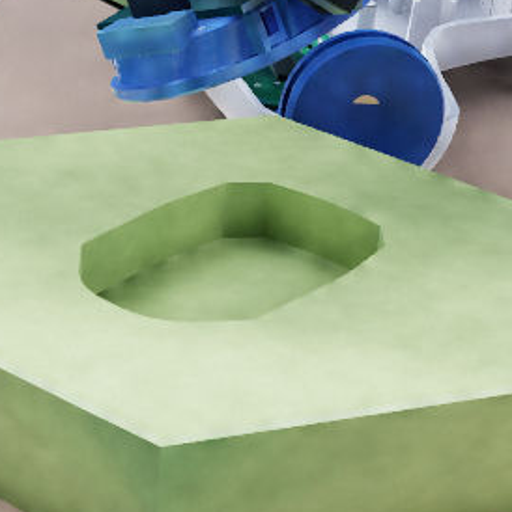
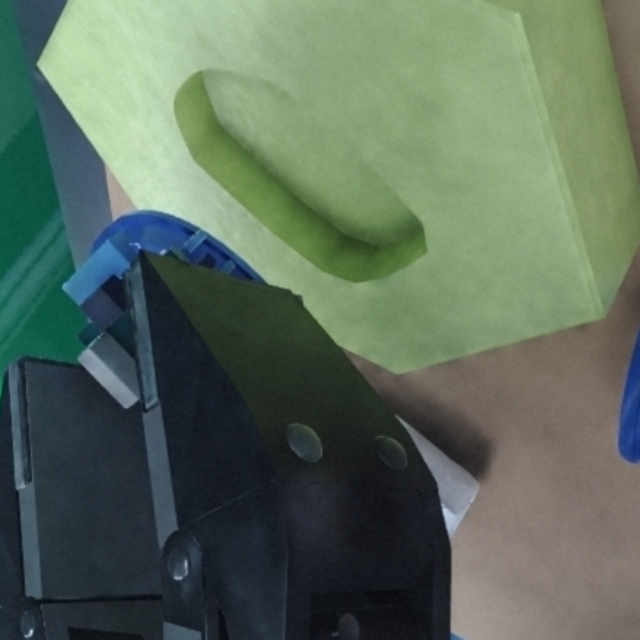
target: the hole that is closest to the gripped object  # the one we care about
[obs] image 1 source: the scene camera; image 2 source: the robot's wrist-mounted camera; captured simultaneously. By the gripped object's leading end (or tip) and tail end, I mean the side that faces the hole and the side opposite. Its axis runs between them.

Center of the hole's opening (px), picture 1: (228, 250)
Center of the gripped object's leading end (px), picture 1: (251, 48)
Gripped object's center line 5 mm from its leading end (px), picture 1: (241, 16)
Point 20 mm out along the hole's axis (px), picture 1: (236, 129)
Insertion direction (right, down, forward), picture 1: [-0.06, 0.87, 0.49]
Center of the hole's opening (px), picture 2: (292, 181)
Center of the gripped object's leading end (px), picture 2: (214, 325)
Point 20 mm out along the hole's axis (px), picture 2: (235, 262)
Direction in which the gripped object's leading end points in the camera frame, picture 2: [0.45, -0.54, 0.71]
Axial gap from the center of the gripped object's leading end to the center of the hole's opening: 31.8 mm
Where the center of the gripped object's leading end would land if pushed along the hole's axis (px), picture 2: (306, 191)
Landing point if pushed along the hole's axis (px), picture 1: (237, 242)
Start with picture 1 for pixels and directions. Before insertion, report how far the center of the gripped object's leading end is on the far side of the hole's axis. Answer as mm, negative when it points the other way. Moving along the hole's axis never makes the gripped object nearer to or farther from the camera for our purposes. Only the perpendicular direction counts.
+2.9
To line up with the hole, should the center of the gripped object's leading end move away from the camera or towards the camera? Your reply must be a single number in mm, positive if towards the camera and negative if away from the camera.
+2.9
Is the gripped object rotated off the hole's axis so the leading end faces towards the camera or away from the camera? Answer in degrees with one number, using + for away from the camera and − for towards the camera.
-6
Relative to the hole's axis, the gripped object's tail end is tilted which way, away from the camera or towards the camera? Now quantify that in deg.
Away, 6°
